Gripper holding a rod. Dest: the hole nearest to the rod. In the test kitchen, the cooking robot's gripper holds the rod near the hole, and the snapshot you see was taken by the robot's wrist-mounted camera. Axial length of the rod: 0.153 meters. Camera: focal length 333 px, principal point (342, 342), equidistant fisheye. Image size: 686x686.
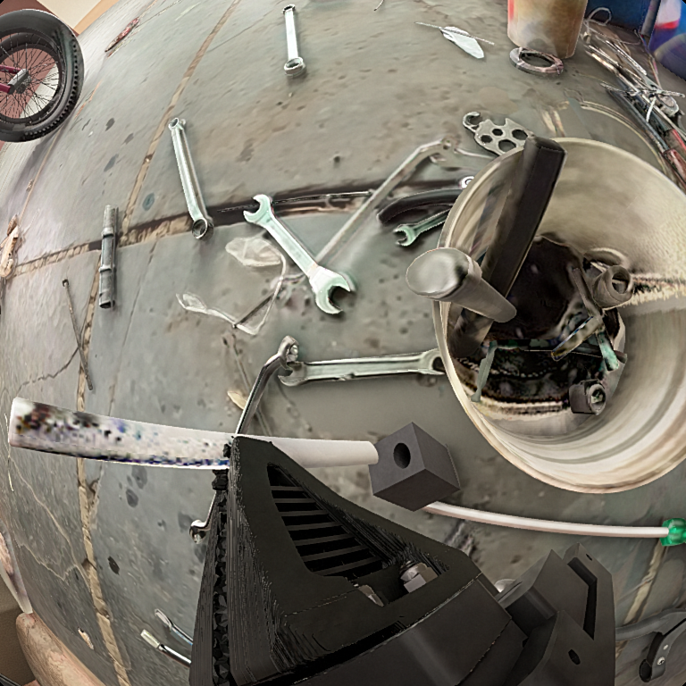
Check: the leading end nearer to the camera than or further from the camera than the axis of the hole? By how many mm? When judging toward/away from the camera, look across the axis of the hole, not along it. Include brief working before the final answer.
Leading end at (371, 452), hole at (401, 455)
Gap along the axis ≈ 20.4 mm
Pushed straight in, it lands at (394, 465)
Its miss has a component of 1.4 px further from the camera
Scale that way ≈ 1.35 px/mm
Offset = 1.4 / 1.35 = 1.0 mm
Answer: further, 1.0 mm
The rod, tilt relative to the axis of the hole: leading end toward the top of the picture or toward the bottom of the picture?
up
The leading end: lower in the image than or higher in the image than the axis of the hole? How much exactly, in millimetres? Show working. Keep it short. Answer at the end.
Leading end at (371, 452), hole at (401, 455)
Gap along the axis ≈ 20.4 mm
Pushed straight in, it lands at (394, 465)
Its miss has a component of 12.3 px toward the bottom of the picture
Scale that way ≈ 1.79 px/mm
Offset = 12.3 / 1.79 = 6.9 mm
Answer: lower, 6.9 mm
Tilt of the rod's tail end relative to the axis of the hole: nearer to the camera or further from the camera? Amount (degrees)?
nearer, 17°
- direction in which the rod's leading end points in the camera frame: [0.60, 0.25, 0.76]
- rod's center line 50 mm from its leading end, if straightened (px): (300, 409)
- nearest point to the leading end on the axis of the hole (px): (380, 441)
